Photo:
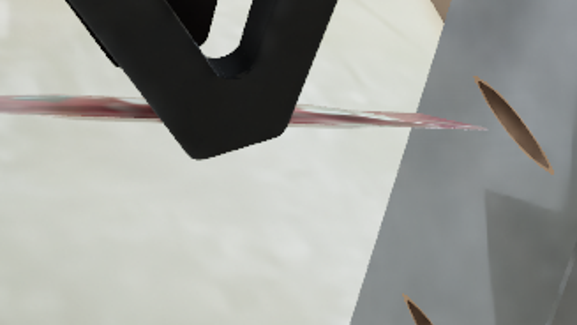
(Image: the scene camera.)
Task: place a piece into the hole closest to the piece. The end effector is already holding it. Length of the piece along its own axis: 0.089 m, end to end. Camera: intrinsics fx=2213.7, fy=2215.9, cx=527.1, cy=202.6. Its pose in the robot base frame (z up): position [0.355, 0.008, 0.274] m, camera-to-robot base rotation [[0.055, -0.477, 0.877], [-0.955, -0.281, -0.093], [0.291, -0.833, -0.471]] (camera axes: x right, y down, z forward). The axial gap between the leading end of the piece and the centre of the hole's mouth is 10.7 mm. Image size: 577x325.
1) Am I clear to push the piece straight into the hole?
Yes. It's lined up and straight, so push it straight in.
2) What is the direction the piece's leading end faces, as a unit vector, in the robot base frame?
[0.50, -0.86, -0.01]
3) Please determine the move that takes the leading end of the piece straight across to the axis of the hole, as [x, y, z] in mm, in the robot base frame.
[-0.1, -0.1, -0.1]
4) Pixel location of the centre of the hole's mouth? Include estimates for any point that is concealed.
(512,123)
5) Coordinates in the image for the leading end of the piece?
(454,121)
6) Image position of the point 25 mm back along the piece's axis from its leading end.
(311,116)
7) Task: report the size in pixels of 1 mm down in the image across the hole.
6.2
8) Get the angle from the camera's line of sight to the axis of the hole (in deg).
59
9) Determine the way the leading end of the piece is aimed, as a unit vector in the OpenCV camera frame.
[0.85, 0.01, 0.53]
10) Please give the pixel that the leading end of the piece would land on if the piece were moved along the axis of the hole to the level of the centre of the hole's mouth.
(512,122)
